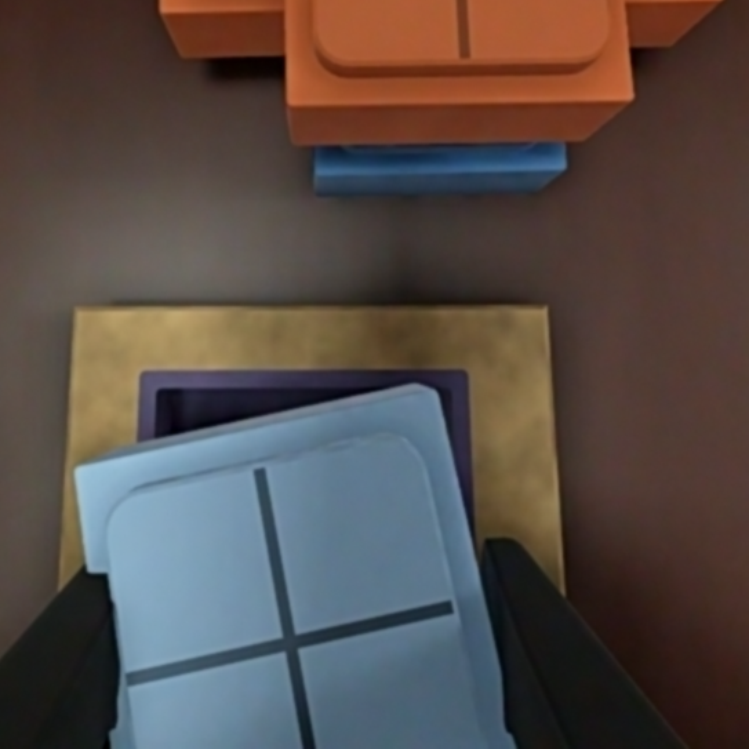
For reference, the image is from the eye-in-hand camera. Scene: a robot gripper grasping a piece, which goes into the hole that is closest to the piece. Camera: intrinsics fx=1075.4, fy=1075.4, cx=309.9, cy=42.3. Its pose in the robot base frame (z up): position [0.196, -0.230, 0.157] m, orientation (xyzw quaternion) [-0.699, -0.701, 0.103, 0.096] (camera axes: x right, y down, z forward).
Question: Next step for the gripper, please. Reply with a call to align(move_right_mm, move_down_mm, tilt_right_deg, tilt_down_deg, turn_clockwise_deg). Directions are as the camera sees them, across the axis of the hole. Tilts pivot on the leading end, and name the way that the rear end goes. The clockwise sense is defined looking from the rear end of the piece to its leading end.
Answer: align(0.2, -0.1, 0, 0, 11)

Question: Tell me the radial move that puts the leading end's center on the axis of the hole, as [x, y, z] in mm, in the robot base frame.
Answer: [-0.1, 0.2, 0.0]

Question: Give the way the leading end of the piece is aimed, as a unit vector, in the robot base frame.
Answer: [0.00, 0.01, -1.00]

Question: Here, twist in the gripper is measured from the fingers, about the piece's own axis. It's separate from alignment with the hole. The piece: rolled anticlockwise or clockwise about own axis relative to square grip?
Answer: anticlockwise

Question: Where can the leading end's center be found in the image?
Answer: x=298, y=580

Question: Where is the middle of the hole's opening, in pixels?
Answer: x=303, y=547

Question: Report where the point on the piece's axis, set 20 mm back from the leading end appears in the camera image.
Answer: x=291, y=630

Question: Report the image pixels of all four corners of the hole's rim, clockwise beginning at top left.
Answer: x=156, y=388, x=451, y=387, x=464, y=721, x=144, y=721

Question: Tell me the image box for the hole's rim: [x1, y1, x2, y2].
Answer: [144, 387, 464, 721]

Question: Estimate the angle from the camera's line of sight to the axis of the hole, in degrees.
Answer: 9.1°

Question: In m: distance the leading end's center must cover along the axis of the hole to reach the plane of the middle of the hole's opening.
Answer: Hard to tell from nearly end-on: roughly 0.008 to 0.023 m. A side view would settle it.

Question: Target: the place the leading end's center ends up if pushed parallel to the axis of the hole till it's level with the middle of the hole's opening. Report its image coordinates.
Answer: x=301, y=549
